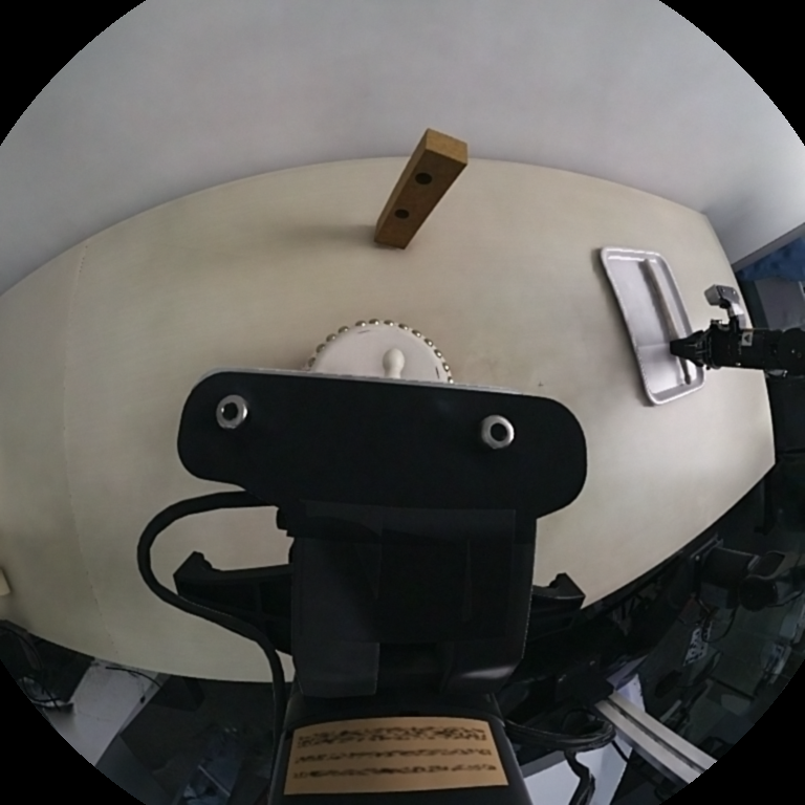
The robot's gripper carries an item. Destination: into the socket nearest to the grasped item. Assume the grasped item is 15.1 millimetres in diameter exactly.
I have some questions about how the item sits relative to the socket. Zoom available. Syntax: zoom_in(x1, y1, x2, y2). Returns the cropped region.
zoom_in(200, 100, 550, 450)
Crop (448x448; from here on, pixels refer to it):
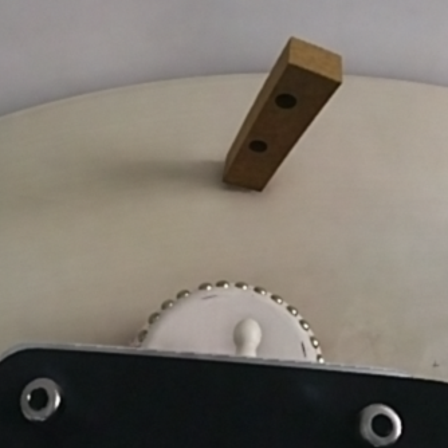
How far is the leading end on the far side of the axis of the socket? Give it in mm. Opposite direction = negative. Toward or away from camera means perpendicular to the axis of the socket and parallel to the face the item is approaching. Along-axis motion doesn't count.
-6.1
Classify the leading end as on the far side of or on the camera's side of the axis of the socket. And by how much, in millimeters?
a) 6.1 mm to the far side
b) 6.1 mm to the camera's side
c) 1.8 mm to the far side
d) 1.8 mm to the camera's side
b
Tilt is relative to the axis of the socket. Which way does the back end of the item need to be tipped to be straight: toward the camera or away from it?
The back end needs to be tipped away from the camera.
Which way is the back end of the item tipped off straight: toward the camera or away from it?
The back end is tipped toward the camera.
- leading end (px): [248, 320]
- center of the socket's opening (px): [285, 101]
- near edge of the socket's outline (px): [286, 93]
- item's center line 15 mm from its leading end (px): [246, 344]
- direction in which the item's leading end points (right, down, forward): [0.06, -0.93, 0.35]
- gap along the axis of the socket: 178.5 mm
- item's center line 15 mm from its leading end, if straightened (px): [245, 346]
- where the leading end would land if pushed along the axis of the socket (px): [272, 94]
